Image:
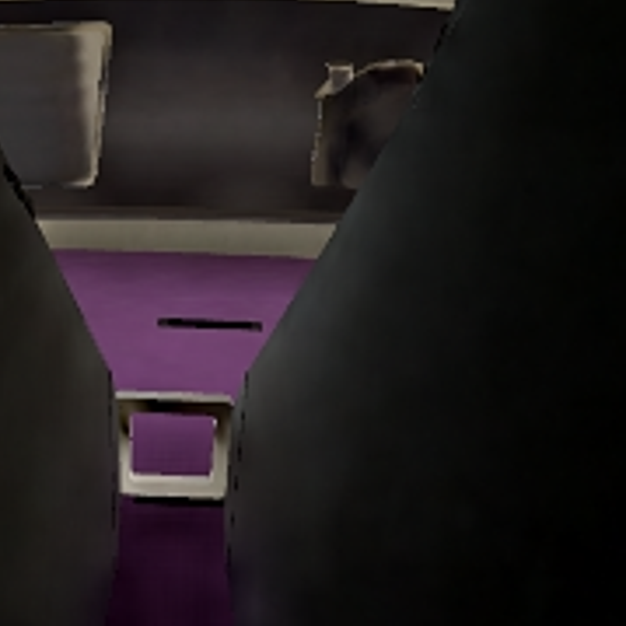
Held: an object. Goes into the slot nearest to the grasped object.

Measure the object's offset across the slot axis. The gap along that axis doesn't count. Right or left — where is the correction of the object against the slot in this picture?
Right
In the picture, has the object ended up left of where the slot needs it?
Yes
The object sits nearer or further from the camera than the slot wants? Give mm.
Nearer, 3 mm.
